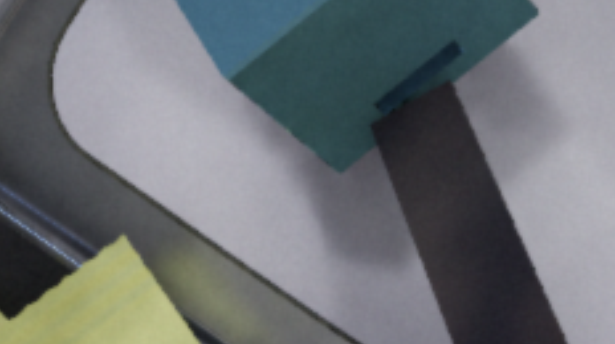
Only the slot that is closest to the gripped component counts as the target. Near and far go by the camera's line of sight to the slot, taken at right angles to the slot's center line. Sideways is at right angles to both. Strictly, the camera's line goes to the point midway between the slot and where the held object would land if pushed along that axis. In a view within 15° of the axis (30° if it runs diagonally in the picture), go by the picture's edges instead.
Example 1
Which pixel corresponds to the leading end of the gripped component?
(411, 104)
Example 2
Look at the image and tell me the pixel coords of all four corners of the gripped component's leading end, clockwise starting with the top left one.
(367, 120), (449, 79), (455, 88), (373, 129)
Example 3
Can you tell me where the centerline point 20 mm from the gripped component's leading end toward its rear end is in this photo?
(471, 245)
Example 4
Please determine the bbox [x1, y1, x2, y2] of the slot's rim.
[373, 39, 464, 115]
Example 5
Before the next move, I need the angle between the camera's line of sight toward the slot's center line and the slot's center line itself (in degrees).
54
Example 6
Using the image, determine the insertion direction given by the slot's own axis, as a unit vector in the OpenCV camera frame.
[-0.48, -0.63, 0.61]
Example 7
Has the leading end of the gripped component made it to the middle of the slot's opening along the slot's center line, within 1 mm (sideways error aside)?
Yes
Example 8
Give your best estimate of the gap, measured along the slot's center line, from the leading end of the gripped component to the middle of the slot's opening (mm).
0.4
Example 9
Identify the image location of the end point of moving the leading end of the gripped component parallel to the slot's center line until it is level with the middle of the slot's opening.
(410, 102)
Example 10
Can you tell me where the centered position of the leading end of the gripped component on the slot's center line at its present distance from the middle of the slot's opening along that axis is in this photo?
(420, 80)
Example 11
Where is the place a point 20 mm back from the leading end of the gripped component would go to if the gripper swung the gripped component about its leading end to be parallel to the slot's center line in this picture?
(501, 230)
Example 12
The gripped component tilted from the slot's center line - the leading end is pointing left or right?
Right
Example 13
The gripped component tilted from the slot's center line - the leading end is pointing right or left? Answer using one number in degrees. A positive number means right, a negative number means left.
10
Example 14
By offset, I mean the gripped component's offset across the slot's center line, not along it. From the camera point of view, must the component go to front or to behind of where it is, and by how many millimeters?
To front, 2.9 mm
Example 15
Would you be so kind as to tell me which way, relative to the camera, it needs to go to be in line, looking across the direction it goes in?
Toward the camera
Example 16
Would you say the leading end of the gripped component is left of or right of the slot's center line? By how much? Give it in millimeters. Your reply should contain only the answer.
2.4 mm left
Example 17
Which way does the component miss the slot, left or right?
left
